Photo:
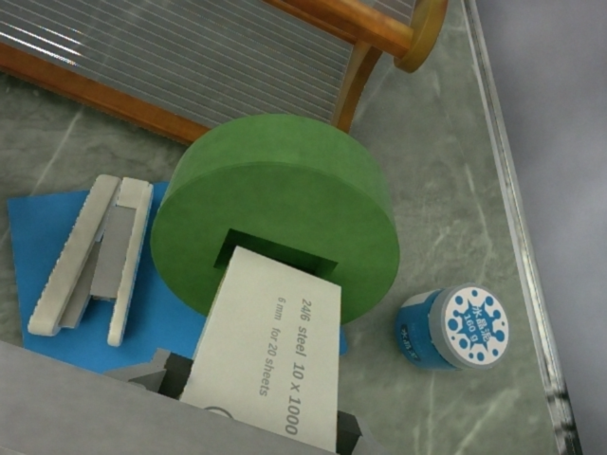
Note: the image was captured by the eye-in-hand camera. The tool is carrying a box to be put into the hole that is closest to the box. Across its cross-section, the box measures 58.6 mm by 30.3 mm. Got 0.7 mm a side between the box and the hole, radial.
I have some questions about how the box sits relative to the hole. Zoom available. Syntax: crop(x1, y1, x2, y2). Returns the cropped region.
crop(180, 105, 530, 455)
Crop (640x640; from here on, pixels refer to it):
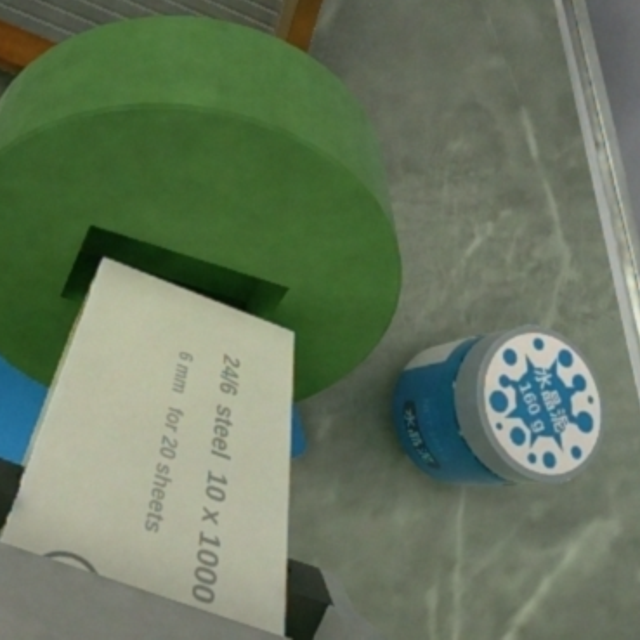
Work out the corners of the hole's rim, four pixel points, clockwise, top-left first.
[90, 224], [289, 287], [246, 351], [60, 296]
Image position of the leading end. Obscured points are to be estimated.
[181, 331]
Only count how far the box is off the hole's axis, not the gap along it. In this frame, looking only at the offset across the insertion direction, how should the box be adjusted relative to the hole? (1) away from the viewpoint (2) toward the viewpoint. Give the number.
2
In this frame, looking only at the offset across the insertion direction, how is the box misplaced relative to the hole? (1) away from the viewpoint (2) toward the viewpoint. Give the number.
1
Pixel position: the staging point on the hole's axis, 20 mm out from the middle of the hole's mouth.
[167, 345]
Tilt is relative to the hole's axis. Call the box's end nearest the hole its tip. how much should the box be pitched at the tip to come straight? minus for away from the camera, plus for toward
+9°
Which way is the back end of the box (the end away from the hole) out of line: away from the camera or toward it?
Toward it
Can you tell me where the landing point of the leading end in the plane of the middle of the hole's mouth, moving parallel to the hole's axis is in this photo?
[183, 310]
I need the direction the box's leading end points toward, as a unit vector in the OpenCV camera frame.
[0.09, -0.54, 0.83]
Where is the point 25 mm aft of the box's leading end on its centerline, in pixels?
[168, 392]
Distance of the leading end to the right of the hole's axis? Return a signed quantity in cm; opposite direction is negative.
0.34
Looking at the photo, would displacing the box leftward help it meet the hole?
Yes
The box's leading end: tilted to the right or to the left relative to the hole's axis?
Right
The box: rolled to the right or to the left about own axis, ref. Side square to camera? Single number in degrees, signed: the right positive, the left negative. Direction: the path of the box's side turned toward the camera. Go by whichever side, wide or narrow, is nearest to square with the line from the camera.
13
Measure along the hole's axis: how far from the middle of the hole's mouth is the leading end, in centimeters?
0.80 cm
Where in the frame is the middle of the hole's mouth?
[173, 292]
